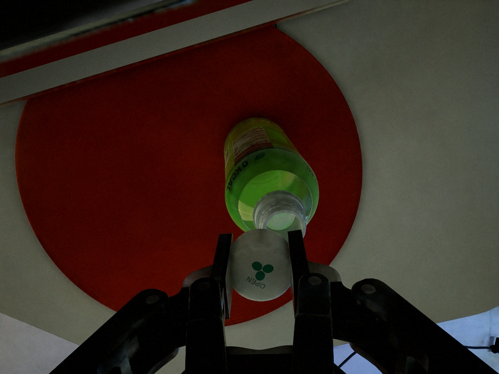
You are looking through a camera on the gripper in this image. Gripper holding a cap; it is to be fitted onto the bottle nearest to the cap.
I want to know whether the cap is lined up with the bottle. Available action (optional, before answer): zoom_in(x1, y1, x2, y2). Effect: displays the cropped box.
zoom_in(170, 170, 360, 360)
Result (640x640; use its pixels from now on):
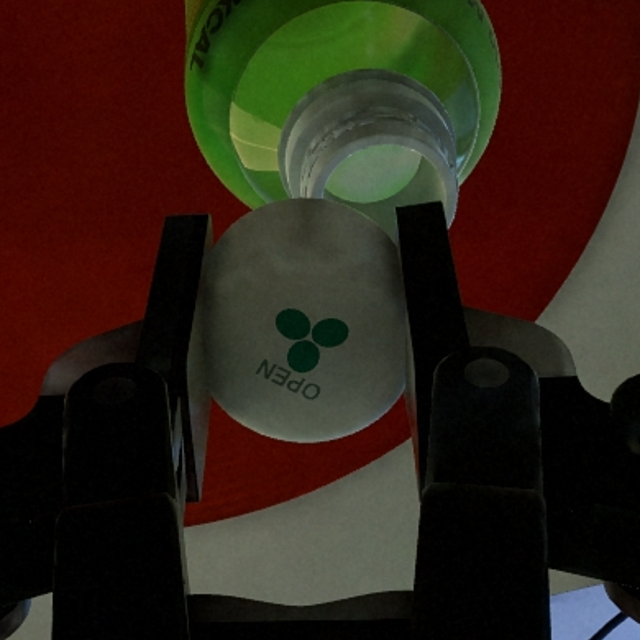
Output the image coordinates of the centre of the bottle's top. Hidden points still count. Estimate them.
(383, 202)
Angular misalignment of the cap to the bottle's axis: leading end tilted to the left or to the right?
right
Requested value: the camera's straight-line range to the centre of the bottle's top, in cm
21.7 cm
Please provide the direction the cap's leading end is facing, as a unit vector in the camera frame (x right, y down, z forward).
[0.02, -0.31, 0.95]
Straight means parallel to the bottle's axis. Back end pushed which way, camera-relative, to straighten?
Away from the camera.
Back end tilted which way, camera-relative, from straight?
Toward the camera.
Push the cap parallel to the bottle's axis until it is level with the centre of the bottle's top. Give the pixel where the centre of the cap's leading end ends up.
(290, 206)
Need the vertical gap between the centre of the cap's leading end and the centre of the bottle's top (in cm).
2.78 cm
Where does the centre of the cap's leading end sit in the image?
(305, 288)
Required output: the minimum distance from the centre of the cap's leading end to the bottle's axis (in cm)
1.57 cm
